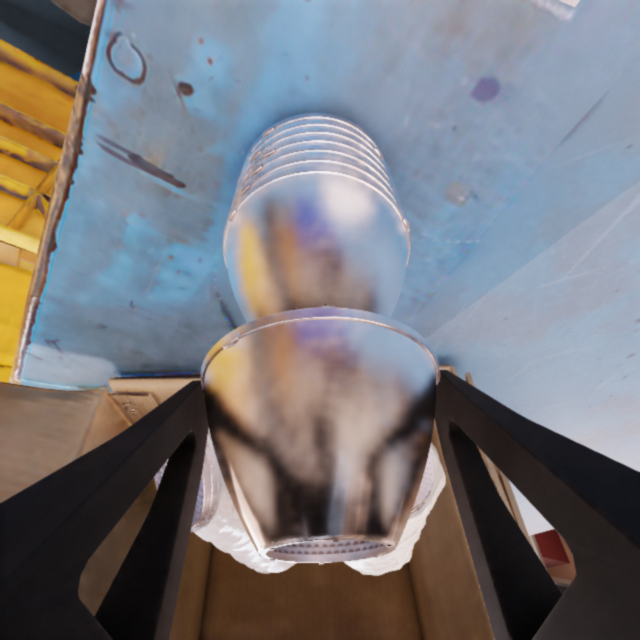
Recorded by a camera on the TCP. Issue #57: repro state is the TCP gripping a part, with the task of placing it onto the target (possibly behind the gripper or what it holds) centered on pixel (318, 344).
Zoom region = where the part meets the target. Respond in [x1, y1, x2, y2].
[180, 250, 550, 620]
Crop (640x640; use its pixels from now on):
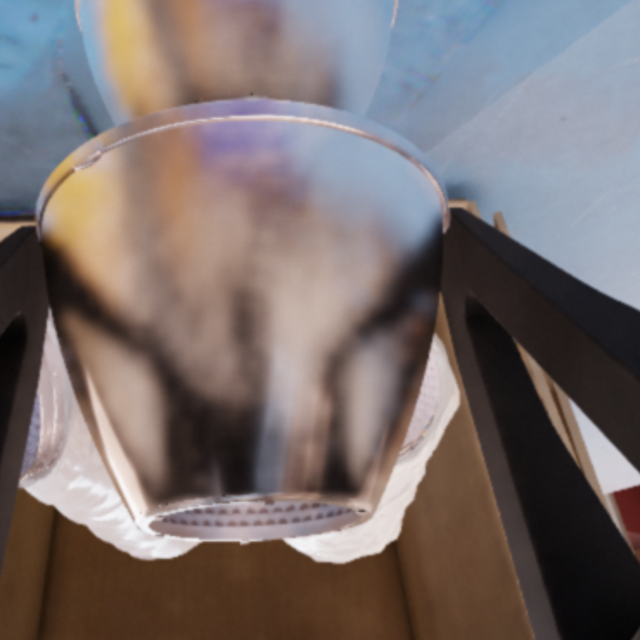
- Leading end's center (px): (242, 231)
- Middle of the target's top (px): (239, 163)
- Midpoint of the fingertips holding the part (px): (242, 243)
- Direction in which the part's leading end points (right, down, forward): [-0.04, -0.76, 0.64]
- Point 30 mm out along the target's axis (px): (242, 321)
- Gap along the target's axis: 7.8 mm
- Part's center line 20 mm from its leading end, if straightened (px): (245, 337)
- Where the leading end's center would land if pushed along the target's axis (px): (242, 197)

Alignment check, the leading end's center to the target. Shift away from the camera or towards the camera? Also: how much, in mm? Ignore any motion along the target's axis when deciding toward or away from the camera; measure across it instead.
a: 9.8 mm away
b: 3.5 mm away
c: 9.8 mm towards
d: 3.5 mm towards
c

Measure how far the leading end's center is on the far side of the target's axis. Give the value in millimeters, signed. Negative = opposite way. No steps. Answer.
9.8

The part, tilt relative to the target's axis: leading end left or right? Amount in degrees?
1° left

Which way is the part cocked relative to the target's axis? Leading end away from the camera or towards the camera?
Towards
